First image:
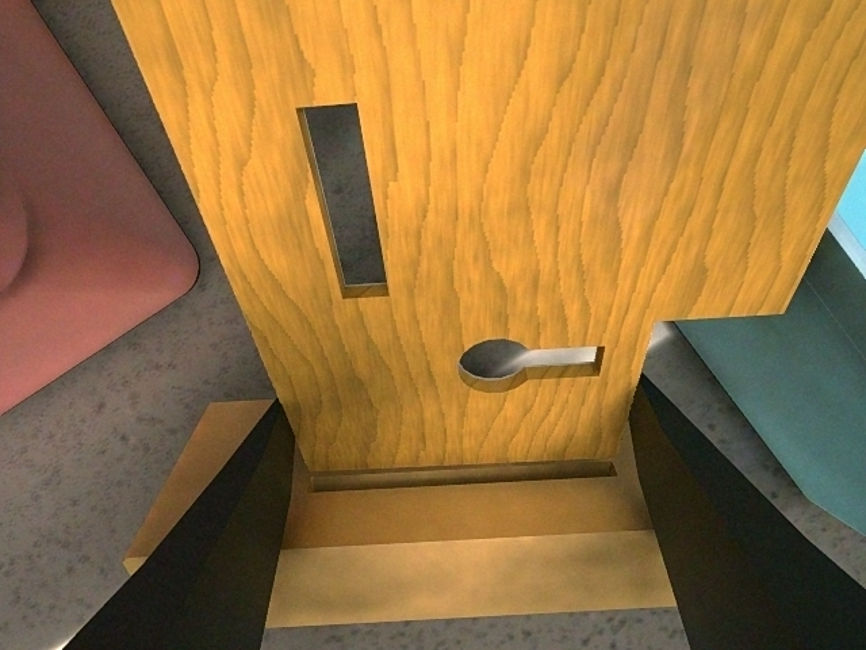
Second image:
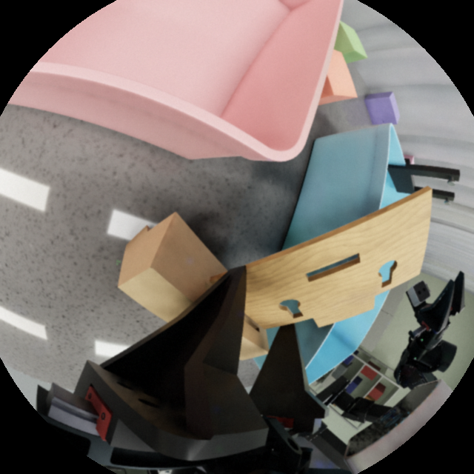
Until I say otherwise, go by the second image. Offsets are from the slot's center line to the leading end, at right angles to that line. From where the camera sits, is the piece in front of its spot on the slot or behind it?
behind
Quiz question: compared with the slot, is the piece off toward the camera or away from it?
Away from it
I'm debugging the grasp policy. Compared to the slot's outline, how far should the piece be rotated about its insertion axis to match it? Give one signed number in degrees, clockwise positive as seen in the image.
-2°
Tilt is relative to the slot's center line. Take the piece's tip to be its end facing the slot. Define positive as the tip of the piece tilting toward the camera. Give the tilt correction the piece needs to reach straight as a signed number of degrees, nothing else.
7
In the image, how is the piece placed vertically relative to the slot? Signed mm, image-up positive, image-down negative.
+1.8 mm
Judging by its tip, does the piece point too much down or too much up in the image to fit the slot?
up
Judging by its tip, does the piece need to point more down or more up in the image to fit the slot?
down
